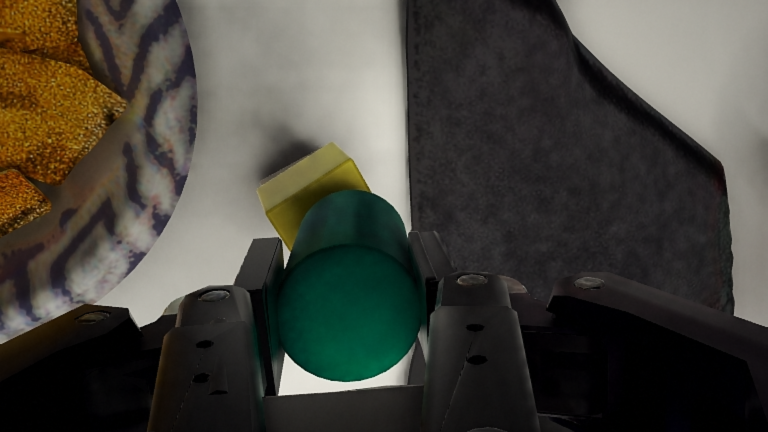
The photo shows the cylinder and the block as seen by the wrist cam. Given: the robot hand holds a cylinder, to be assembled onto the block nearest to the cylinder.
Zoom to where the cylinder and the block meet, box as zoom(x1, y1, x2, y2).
zoom(240, 10, 580, 350)
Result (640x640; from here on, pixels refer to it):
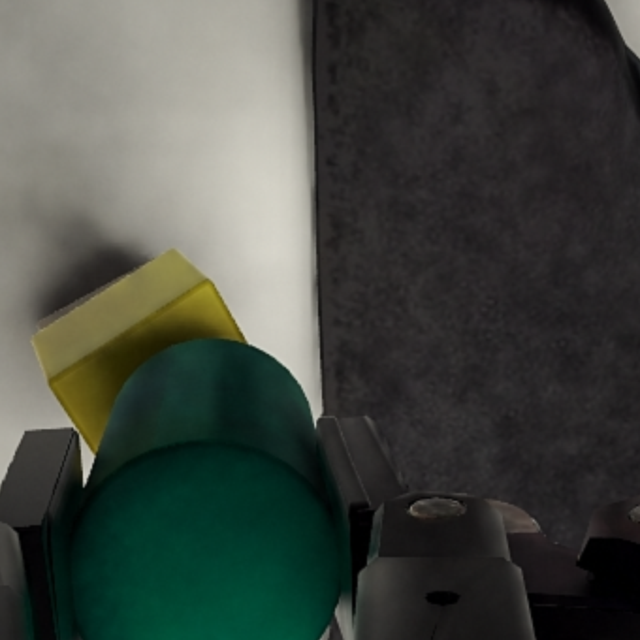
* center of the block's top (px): (176,406)
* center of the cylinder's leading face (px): (211,436)
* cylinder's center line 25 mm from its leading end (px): (211,492)
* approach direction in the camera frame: [-0.29, -0.26, 0.92]
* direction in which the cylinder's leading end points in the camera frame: [-0.04, -0.25, 0.97]
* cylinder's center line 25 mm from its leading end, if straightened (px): (258,492)
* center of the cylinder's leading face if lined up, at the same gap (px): (193,427)

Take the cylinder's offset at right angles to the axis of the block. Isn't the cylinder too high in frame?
No

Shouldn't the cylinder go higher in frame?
Yes

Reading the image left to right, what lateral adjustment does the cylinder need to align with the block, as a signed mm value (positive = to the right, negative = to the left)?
-3 mm

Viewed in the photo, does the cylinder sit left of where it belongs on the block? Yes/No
No

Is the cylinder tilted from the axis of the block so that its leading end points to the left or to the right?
right
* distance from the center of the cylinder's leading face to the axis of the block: 3 mm
